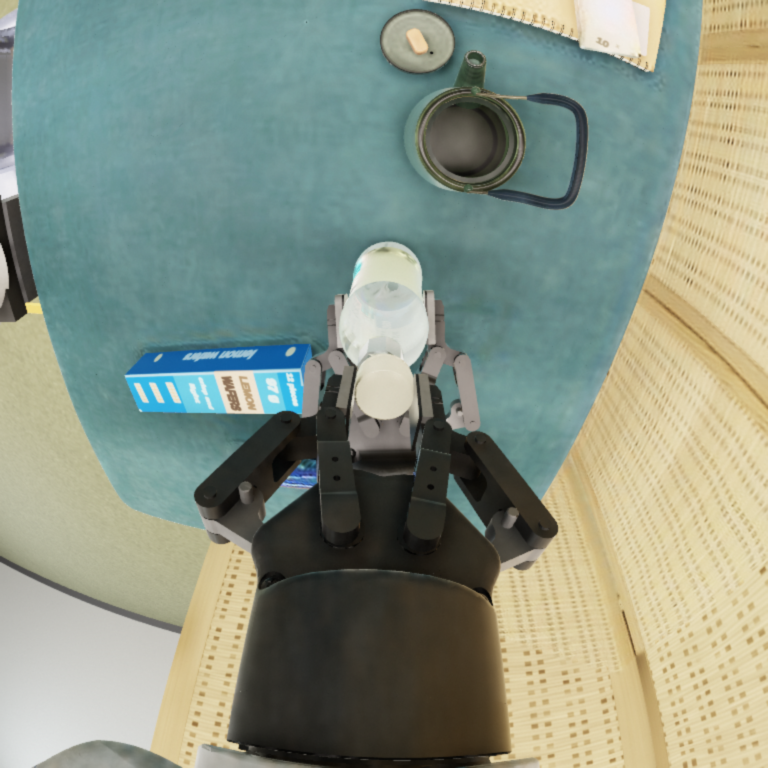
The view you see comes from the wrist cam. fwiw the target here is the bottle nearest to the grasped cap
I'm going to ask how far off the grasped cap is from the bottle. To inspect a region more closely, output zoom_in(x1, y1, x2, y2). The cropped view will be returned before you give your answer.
zoom_in(330, 320, 430, 420)
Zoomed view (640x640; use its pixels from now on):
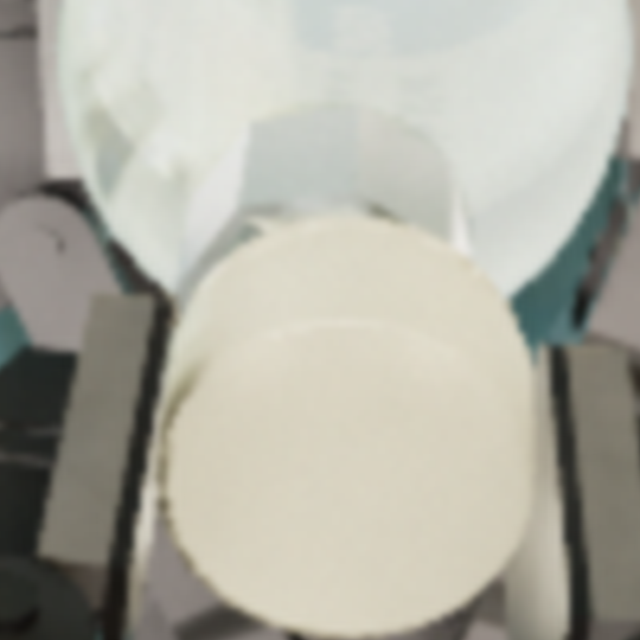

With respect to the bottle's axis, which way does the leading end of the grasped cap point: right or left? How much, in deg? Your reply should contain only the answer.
0°

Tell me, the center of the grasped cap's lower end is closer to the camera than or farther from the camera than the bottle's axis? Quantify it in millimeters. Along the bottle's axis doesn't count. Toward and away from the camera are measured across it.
Farther, 3 mm

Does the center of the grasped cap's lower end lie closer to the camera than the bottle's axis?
No

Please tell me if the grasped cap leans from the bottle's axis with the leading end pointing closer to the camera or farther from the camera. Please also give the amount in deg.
Farther, 4°

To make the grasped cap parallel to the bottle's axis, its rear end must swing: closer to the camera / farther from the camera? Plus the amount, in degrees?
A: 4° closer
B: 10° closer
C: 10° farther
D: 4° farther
D

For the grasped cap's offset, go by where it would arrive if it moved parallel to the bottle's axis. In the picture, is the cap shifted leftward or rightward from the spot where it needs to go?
It's shifted rightward.

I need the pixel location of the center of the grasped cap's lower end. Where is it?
[348, 371]

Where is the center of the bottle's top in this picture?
[322, 318]

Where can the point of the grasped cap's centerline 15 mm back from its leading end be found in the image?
[345, 465]

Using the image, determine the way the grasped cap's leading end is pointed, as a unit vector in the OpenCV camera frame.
[0.02, -0.51, 0.86]

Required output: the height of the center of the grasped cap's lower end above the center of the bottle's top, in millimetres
3 mm

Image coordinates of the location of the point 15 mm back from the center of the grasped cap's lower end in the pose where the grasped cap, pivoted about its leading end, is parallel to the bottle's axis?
[342, 476]

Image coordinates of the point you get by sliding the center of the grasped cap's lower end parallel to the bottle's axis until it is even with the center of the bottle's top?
[349, 354]
